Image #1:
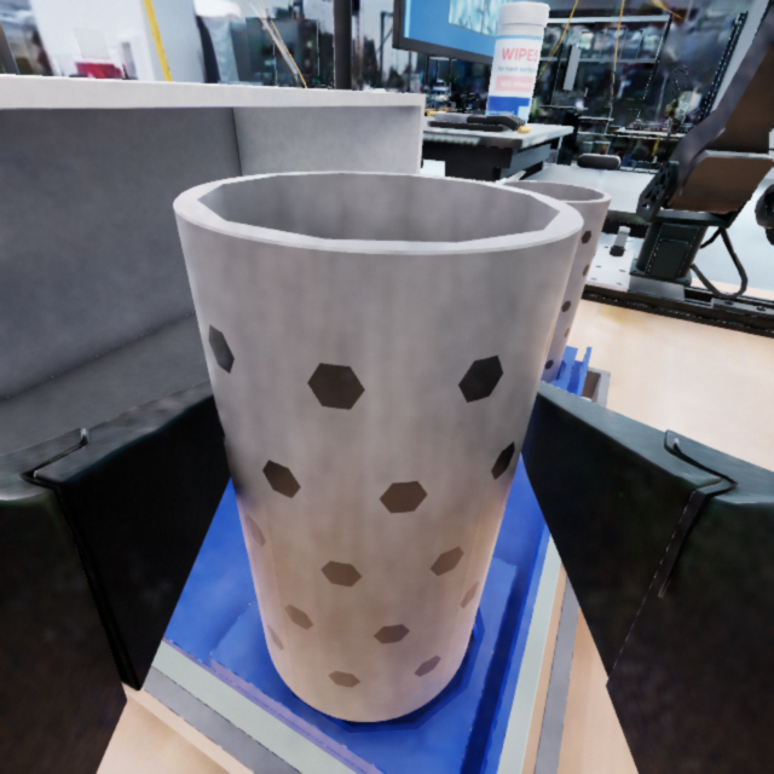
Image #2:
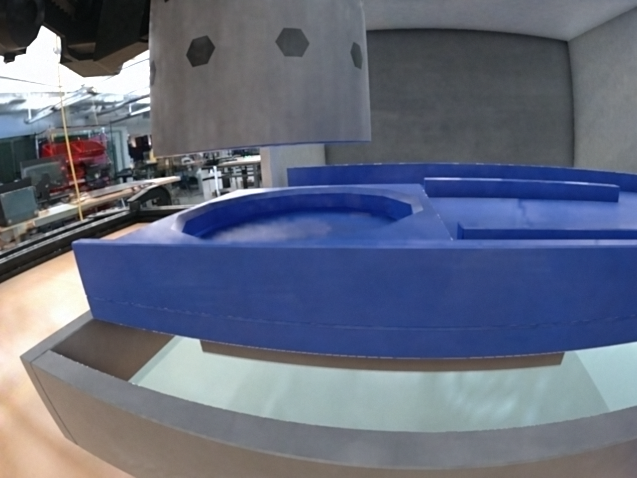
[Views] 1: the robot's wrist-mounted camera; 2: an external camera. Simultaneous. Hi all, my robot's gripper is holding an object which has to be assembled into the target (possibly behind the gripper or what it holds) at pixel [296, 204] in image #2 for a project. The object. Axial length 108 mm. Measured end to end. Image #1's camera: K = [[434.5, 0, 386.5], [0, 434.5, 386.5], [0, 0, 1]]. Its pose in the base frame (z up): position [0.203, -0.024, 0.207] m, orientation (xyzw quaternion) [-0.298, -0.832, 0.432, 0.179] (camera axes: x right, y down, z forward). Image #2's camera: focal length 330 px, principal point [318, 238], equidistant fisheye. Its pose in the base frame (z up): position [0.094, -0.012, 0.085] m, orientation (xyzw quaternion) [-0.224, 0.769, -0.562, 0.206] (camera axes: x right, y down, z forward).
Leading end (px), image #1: [368, 602]
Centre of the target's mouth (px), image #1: [378, 606]
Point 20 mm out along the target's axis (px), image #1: [379, 570]
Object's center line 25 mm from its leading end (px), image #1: [370, 546]
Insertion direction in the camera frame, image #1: [-0.04, 0.83, 0.56]
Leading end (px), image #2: [261, 147]
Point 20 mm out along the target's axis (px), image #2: [290, 130]
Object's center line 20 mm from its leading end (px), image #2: [258, 75]
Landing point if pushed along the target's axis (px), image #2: [267, 205]
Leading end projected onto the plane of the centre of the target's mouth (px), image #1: [368, 631]

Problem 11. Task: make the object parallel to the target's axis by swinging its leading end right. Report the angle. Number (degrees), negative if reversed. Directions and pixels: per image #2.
+1.2

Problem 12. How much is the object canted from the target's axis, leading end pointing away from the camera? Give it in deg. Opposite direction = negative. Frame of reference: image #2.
-0.1

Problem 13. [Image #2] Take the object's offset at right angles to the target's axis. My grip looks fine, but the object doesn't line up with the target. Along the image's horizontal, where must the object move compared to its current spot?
To the right of it.

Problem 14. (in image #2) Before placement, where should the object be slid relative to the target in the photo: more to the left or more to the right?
It should be slid more to the right.

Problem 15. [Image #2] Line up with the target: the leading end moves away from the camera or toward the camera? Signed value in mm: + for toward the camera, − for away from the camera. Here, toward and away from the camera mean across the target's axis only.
+2

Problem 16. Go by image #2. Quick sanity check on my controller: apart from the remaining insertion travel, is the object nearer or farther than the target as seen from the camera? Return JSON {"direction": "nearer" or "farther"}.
{"direction": "farther"}

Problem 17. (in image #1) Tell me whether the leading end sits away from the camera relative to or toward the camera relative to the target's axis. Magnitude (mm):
8 mm toward

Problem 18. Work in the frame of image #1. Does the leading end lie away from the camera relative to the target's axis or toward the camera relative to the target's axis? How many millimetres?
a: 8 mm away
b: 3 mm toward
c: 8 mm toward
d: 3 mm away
c
